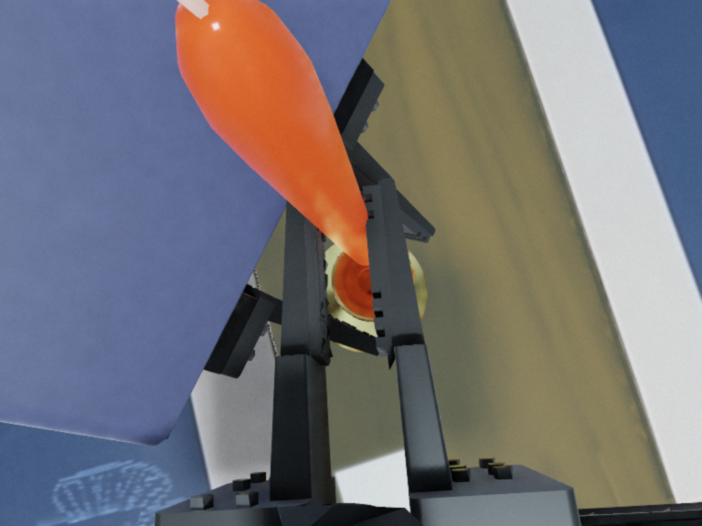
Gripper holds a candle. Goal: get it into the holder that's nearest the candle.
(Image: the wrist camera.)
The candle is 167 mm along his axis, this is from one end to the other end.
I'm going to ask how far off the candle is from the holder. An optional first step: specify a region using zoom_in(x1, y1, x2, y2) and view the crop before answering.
zoom_in(280, 170, 470, 360)
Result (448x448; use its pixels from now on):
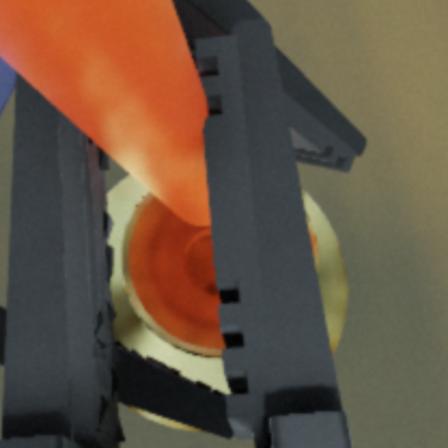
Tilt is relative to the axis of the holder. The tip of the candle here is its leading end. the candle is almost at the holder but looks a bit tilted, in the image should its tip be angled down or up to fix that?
its tip should be angled down.
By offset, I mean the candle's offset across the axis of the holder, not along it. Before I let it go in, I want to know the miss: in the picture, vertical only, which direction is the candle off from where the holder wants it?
Up
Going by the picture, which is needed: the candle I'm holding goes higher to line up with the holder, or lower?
lower
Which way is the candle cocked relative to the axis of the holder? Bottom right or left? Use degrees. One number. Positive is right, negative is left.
5
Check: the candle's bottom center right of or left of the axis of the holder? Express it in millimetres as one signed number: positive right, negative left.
-3.0
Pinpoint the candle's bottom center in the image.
(202, 193)
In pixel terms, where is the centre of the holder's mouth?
(219, 257)
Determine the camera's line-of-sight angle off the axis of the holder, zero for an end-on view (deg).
7
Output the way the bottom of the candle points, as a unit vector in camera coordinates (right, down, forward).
[0.09, 0.06, 0.99]
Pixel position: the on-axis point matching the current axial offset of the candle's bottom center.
(220, 254)
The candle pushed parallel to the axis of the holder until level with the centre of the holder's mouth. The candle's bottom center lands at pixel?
(202, 197)
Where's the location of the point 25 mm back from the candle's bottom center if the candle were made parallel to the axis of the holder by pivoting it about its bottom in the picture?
(207, 165)
